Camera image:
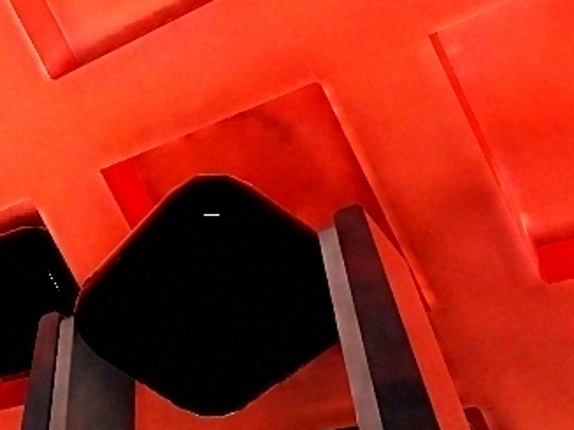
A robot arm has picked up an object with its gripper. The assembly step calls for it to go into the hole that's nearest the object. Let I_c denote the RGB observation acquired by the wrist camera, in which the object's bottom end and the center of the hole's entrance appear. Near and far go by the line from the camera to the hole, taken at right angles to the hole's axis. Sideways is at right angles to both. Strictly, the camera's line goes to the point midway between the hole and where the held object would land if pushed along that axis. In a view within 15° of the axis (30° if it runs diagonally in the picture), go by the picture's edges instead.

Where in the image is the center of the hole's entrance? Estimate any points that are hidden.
(254, 235)

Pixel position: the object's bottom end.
(215, 281)

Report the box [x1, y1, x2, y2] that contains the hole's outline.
[98, 78, 432, 364]

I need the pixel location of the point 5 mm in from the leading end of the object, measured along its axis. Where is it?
(211, 304)

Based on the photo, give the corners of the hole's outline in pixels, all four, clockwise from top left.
(98, 169), (319, 78), (432, 311), (202, 364)

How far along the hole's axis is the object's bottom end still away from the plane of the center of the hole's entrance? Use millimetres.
20.6 mm

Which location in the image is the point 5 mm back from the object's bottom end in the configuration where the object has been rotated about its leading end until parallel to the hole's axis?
(206, 299)

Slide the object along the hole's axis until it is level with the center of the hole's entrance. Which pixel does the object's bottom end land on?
(246, 222)

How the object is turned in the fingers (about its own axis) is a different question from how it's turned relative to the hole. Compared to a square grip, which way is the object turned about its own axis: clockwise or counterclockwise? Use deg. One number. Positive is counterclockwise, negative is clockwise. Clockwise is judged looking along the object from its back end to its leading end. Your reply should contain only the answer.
+23

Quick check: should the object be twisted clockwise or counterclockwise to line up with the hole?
clockwise

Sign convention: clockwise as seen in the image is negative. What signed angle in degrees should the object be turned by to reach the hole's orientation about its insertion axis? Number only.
-23

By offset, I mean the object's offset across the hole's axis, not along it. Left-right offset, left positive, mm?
2.6 mm

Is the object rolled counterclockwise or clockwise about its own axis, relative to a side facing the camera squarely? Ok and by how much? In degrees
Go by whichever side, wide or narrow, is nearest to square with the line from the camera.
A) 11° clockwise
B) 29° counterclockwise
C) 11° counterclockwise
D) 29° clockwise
D

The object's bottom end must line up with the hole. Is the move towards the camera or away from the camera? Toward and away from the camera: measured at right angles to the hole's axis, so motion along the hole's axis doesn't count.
away

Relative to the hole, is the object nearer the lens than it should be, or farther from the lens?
Nearer

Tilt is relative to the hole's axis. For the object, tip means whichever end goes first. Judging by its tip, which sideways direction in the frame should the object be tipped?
Right

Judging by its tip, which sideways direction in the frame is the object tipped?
Left

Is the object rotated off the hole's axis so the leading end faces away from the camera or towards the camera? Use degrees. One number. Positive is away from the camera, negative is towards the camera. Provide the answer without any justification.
-7

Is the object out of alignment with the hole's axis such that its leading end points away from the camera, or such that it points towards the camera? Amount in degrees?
towards, 7°
